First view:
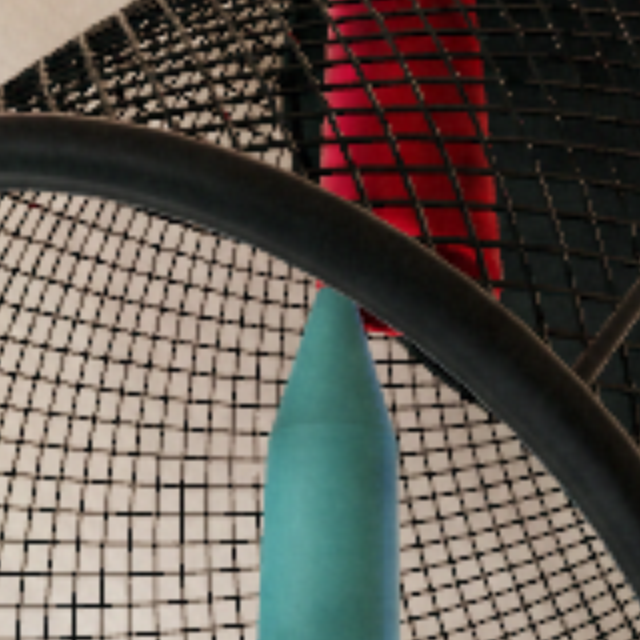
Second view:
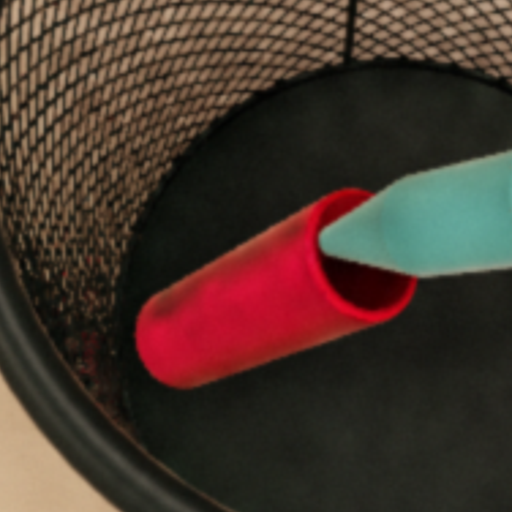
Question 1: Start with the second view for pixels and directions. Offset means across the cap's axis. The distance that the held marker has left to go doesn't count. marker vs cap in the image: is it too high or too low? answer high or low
high
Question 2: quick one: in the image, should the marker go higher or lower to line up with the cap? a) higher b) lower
b
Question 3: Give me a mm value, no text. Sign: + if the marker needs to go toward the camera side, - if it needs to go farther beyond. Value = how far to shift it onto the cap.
-7.4
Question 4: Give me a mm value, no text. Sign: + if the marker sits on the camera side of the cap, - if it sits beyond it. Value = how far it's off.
7.4
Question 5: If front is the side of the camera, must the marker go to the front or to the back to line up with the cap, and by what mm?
To the back, 7.4 mm.
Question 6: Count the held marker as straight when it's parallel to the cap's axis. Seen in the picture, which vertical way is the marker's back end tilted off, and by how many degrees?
Down, 10°
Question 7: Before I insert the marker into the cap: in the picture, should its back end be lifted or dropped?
Lifted
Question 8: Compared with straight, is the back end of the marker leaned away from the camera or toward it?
Away from the camera
